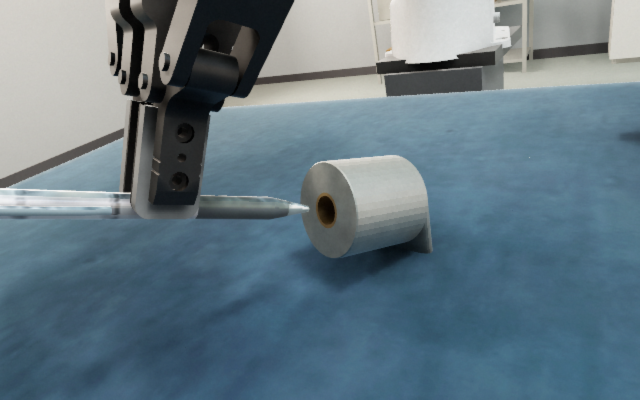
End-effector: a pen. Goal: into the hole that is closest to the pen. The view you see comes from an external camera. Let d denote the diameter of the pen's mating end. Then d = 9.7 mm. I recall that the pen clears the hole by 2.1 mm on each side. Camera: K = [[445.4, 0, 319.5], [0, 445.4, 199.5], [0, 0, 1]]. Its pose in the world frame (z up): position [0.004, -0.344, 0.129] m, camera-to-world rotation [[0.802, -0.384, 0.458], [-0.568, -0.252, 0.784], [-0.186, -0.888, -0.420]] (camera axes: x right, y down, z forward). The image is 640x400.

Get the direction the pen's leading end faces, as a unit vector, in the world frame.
[0.90, 0.03, -0.43]

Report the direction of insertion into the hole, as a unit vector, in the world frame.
[0.96, 0.00, -0.28]

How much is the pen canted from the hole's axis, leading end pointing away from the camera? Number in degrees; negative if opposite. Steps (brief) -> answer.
If it were straight, the pen would be seen about 58° from end-on
It's seen about 53° from end-on
Its back end leans 58 - 53 = 5° closer to the camera, so its leading end points farther from the camera
So: 5

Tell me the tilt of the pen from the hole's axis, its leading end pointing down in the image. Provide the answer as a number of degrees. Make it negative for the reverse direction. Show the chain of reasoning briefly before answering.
Leading end at (307, 208)
50 mm back along its center line: (204, 207)
If it were straight, that would be at (201, 225)
The difference has a component of 17.4 px up in the image
At about 2.55 px/mm, that's 17.4 / 2.55 = 6.8 mm
Its back end leans asin(6.8 / 50) = 8° that way, so its leading end points down in the image
So: 8

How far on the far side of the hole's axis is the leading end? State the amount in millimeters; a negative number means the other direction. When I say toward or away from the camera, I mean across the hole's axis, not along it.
0.3
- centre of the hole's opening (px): (326, 210)
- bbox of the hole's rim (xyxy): [317, 195, 334, 225]
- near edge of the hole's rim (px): (334, 209)
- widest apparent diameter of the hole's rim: 30 px
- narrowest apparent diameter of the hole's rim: 17 px
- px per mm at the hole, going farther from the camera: 1.2
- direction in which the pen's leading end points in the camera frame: [0.78, 0.03, 0.62]
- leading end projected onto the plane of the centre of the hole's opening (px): (325, 206)
